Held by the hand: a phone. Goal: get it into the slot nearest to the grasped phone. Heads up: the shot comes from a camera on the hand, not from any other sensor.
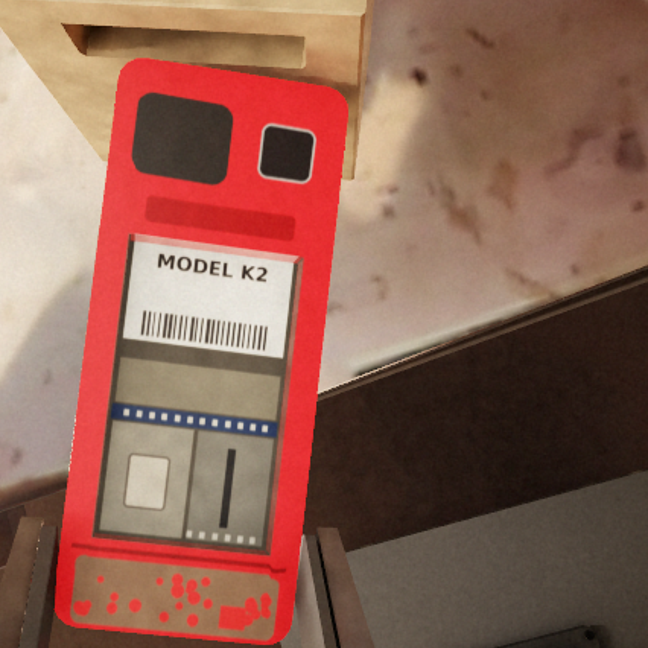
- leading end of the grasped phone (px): [234, 85]
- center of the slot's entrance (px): [186, 46]
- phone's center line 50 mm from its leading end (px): [206, 321]
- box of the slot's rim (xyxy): [60, 23, 307, 69]
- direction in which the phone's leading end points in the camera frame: [0.12, -0.99, 0.05]
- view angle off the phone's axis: 67°
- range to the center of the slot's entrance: 18.0 cm
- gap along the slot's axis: 2.6 mm
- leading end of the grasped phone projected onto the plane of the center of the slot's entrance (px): [235, 73]
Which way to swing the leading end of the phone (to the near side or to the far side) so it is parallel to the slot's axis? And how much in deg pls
far side, 1°
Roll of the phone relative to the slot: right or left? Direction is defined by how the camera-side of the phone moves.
right
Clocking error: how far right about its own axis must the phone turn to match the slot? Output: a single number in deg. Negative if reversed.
-14
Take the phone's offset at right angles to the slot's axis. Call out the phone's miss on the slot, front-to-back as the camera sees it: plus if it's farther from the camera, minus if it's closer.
+8.3 mm
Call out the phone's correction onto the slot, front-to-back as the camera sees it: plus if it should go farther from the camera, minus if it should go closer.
-8.3 mm
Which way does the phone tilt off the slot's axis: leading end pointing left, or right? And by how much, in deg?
left, 1°
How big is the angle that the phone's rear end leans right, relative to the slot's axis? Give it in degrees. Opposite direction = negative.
1
